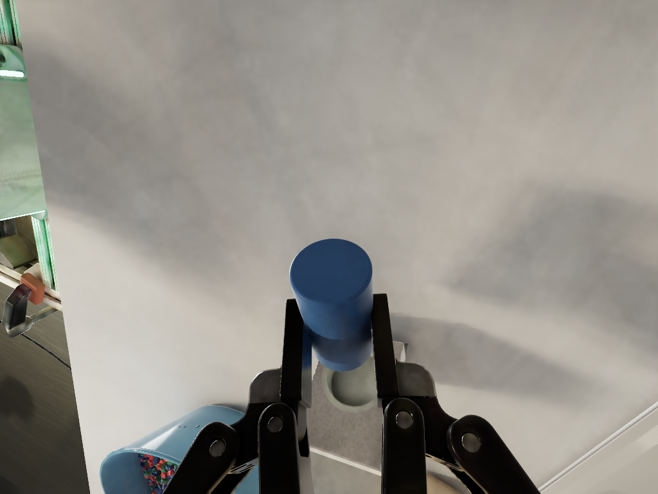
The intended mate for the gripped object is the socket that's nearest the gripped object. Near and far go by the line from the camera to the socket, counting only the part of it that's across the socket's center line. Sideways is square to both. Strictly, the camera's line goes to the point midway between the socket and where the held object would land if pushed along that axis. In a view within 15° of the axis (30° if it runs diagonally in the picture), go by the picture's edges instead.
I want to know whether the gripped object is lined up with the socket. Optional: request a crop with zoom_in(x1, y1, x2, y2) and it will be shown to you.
zoom_in(240, 220, 480, 460)
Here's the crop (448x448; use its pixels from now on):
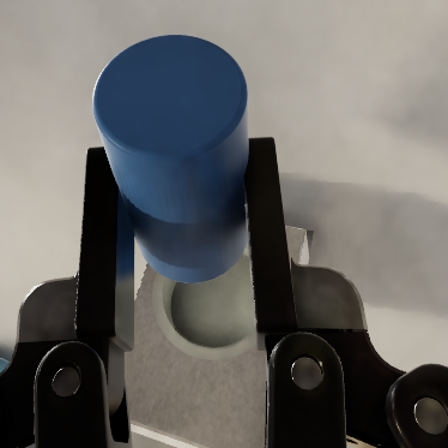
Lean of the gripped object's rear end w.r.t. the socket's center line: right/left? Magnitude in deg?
Right, 6°
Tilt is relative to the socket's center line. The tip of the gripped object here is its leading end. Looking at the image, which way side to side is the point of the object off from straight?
Left
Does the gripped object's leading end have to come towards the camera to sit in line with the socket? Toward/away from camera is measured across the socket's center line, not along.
Yes
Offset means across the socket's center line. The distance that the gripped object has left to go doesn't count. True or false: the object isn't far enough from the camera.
False
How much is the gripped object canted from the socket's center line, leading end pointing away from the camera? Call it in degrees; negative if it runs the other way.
2
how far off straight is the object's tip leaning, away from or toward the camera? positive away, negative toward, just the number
+2°
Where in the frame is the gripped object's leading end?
x=192, y=227
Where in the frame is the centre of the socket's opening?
x=214, y=290
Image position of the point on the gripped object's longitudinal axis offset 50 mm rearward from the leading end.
x=172, y=114
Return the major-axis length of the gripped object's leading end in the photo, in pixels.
113 px
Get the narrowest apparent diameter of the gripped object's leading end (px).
107 px
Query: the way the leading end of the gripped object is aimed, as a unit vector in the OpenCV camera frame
[0.11, 0.65, 0.75]
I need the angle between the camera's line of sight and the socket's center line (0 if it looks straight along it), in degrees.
21°
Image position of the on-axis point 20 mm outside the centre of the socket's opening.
x=201, y=262
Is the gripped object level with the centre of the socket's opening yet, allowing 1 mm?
No
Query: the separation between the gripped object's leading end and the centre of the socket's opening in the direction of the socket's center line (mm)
25 mm
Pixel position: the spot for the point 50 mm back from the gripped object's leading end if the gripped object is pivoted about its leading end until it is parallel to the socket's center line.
x=143, y=116
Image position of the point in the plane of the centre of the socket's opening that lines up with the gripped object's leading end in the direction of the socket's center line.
x=208, y=265
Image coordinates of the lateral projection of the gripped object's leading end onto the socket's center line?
x=198, y=255
